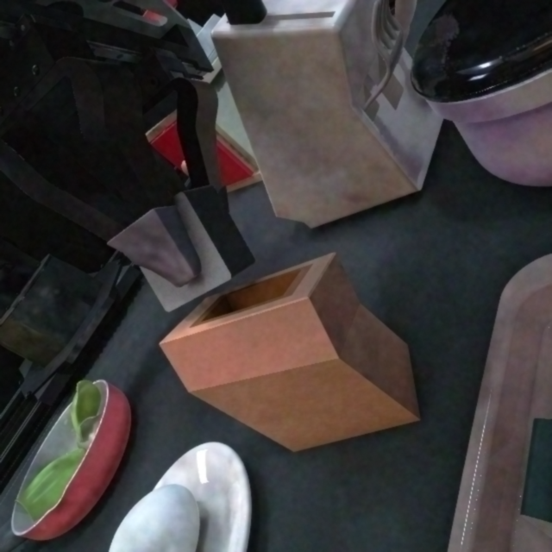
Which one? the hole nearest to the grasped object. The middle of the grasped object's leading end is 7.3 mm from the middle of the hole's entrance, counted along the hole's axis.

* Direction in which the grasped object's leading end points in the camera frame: [0.49, 0.87, 0.09]
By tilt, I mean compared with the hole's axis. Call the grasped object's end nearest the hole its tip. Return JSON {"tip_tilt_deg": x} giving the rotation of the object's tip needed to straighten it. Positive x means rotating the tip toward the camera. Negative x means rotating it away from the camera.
{"tip_tilt_deg": -9.5}
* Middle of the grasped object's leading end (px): (212, 287)
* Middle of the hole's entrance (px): (251, 295)
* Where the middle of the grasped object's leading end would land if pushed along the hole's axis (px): (220, 302)
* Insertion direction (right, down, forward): [0.44, 0.86, 0.25]
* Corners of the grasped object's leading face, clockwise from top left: (167, 313), (194, 295), (256, 262), (233, 278)
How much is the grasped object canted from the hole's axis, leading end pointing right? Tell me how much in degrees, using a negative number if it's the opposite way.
+1.2
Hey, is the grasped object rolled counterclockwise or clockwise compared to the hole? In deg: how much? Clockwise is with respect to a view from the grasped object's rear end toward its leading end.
Counterclockwise, 0.8°
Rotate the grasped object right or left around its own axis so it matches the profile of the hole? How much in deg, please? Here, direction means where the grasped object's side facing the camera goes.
Left, 0.8°
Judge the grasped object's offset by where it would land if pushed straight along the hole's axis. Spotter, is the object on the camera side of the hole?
No
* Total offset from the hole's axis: 18 mm
